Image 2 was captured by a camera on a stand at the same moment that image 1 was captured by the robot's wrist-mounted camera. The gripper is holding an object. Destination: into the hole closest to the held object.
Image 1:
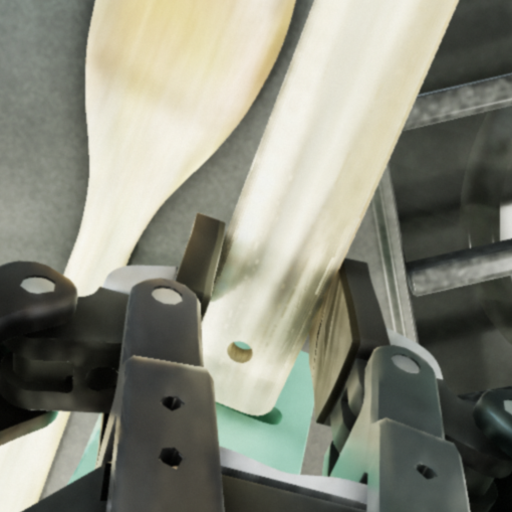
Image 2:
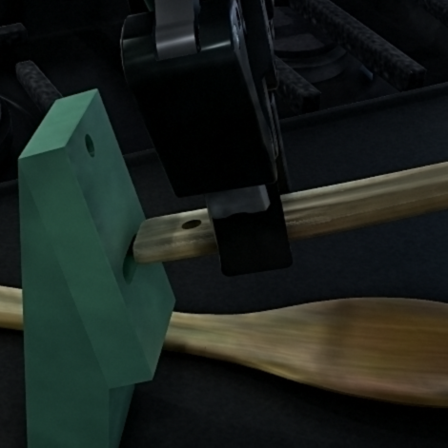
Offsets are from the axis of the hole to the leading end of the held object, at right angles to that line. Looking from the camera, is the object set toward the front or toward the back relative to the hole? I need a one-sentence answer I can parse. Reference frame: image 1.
It is set toward the front.
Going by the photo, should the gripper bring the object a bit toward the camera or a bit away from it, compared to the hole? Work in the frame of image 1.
A bit away from the camera, 3.4 mm.
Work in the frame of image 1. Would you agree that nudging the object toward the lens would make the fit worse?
Yes
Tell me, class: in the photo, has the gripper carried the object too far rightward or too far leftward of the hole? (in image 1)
It has carried it too far leftward.
